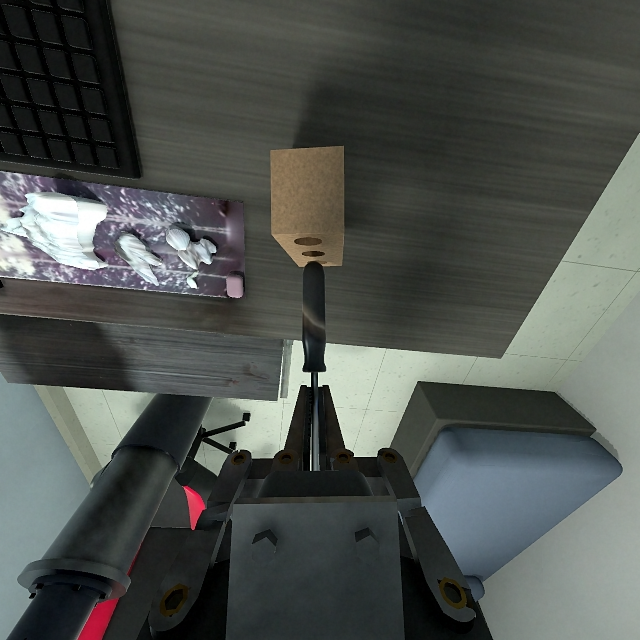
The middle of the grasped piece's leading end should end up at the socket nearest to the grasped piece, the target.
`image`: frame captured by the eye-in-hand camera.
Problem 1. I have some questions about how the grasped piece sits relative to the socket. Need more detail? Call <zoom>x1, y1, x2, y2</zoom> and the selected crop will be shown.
<zoom>250, 230, 370, 350</zoom>
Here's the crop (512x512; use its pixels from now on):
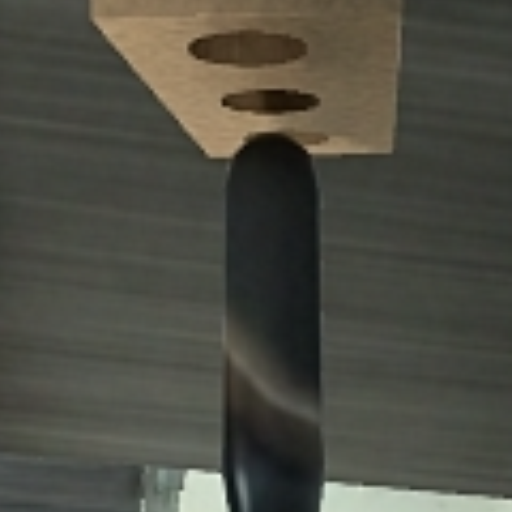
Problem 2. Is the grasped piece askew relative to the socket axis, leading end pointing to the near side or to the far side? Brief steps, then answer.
If it were straight, the grasped piece would be seen about 78° from end-on
It's seen about 63° from end-on
Its rear end leans 78 - 63 = 15° to the near side, so its leading end points to the far side
Final answer: Far side
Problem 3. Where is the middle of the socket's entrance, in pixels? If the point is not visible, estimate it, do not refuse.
[270, 102]
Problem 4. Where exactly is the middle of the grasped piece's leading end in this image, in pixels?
[271, 139]
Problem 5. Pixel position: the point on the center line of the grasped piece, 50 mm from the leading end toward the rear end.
[273, 392]
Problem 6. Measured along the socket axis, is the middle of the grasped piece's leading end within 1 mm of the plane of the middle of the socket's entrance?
No
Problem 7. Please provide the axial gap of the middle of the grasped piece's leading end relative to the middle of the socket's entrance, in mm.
8.5 mm
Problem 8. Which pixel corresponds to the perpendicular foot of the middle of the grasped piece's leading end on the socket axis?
[270, 145]
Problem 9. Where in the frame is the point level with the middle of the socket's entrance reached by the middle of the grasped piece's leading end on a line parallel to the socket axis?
[271, 94]
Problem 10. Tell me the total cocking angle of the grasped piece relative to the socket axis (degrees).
15°
